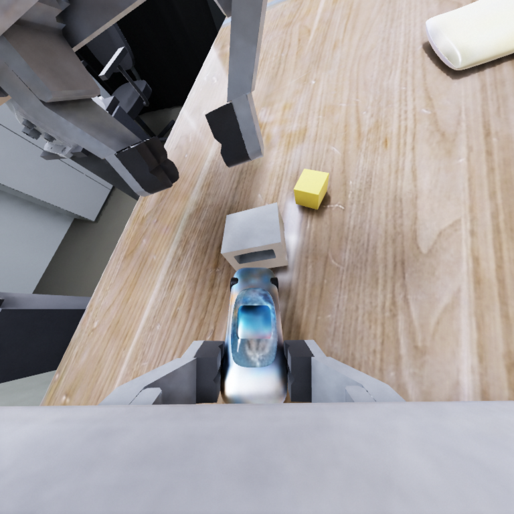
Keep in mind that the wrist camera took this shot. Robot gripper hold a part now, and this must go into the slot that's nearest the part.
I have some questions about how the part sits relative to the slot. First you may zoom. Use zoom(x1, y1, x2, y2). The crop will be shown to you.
zoom(160, 210, 380, 430)
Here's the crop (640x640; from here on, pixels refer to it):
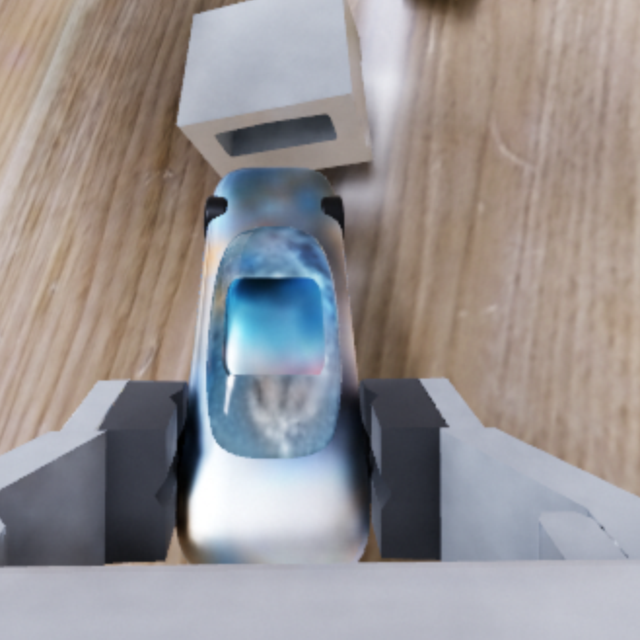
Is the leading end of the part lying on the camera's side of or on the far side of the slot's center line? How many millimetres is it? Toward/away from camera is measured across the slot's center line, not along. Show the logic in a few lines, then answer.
Leading end at (274, 168), slot at (275, 136)
Gap along the axis ≈ 13.0 mm
Pushed straight in, it lands at (275, 126)
Its miss has a component of 9.3 px towards the camera
Scale that way ≈ 2.09 px/mm
Offset = 9.3 / 2.09 = 4.4 mm
So: camera's side, 4.4 mm
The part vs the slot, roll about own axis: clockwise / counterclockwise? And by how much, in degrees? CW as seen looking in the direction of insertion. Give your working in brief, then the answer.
Across its leading end, its midline runs from (234, 168) to (314, 168)
Matched to the slot, that would run from (237, 176) to (313, 159)
So it's rolled about 18° clockwise
So: clockwise, 18 degrees
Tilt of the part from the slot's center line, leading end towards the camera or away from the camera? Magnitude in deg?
away, 9 degrees
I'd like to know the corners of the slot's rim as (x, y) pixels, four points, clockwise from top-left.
(211, 133), (328, 111), (338, 139), (230, 157)
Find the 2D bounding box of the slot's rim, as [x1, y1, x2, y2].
[211, 111, 338, 157]
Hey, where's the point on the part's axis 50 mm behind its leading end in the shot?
(273, 377)
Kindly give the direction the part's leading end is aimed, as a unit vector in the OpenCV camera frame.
[-0.01, -0.73, 0.69]
